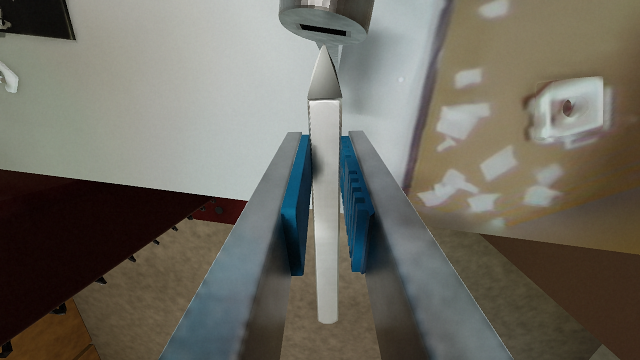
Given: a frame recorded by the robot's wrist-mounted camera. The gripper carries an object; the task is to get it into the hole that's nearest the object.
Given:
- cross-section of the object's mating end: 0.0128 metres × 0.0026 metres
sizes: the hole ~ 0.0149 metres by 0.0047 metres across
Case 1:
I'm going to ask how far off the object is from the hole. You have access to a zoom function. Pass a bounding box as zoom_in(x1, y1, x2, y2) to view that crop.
zoom_in(210, 20, 420, 230)
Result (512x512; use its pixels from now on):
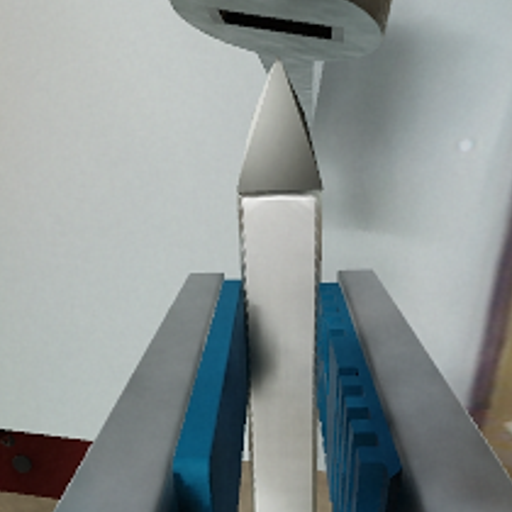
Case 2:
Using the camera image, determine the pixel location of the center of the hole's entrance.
[276, 25]
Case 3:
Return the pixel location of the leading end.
[277, 53]
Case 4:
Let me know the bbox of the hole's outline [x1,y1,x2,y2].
[217, 9, 332, 39]
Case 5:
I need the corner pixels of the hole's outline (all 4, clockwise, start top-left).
[217, 9], [332, 26], [331, 39], [224, 23]
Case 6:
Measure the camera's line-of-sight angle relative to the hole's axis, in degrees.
73°
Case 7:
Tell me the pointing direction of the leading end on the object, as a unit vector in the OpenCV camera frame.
[-0.03, -0.92, -0.40]
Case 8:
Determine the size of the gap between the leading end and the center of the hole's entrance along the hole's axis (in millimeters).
3.2 mm
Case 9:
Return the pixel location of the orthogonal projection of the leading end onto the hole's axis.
[272, 53]
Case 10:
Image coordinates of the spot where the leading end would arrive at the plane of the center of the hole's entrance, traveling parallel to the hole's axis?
[281, 25]
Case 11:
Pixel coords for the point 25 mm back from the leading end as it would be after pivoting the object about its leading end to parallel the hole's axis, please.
[250, 245]
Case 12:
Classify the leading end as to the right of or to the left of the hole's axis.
right
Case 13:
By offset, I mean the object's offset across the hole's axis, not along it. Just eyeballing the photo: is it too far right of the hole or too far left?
It's too far right.
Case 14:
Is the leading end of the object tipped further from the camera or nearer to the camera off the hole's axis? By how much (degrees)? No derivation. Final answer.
nearer, 3°
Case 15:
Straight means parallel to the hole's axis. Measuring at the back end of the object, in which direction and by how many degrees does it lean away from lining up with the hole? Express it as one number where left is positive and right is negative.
-11°
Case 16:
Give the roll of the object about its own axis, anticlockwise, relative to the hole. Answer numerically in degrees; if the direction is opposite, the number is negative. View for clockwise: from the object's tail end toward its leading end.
-6
